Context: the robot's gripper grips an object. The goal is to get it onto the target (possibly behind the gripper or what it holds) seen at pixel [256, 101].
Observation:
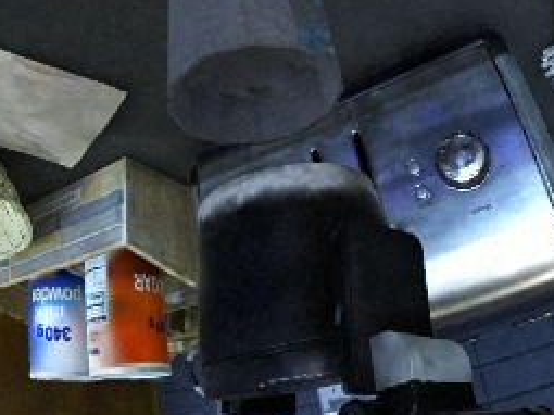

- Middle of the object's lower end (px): [286, 203]
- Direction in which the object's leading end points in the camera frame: [-0.20, -0.83, 0.53]
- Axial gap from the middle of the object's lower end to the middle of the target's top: 23.1 mm
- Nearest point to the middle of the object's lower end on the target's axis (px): [267, 176]
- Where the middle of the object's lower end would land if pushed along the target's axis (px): [274, 134]
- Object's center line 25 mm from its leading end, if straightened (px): [300, 287]
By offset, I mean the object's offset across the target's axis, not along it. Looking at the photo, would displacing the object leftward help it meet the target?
Yes
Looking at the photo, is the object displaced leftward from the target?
No
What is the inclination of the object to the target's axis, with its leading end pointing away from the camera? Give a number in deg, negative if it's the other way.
0.2
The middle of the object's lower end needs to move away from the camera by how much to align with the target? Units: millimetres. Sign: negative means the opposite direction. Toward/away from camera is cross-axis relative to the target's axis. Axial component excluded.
-19.3
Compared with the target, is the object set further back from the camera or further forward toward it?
Further back
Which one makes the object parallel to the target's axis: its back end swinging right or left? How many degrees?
0.5° left
